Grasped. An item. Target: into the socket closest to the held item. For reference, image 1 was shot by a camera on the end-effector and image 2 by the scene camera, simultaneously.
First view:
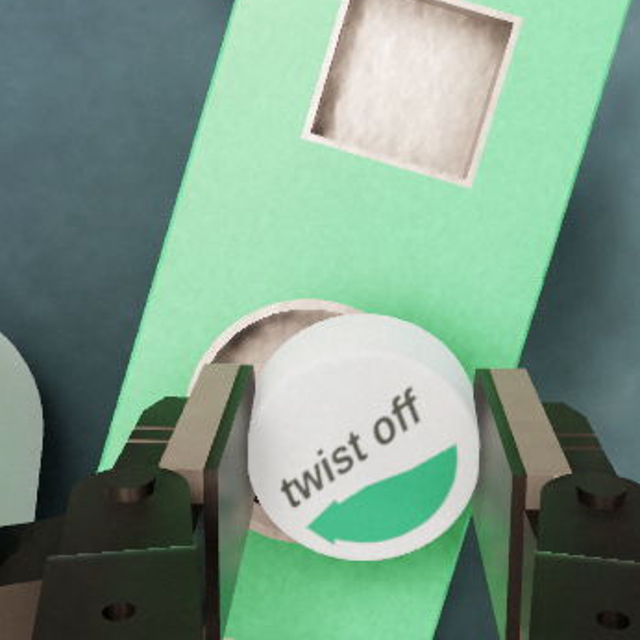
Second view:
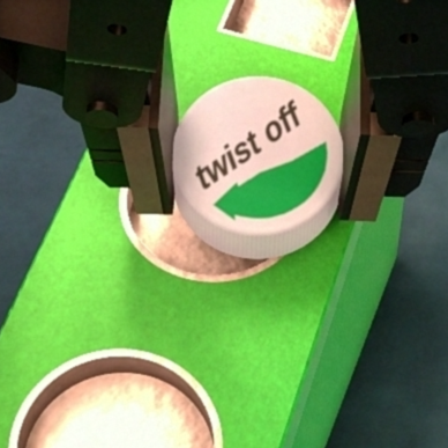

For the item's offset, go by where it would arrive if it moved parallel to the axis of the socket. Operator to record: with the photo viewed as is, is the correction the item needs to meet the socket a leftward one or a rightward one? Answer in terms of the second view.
Leftward
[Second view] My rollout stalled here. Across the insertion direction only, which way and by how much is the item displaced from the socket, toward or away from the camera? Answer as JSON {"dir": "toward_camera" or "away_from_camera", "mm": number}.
{"dir": "away_from_camera", "mm": 1.7}
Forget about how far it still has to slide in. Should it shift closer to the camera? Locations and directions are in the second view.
Yes
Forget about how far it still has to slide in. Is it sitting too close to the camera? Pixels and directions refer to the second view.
No
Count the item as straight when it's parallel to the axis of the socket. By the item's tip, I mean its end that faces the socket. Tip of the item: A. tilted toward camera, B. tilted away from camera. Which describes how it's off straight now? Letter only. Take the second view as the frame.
B
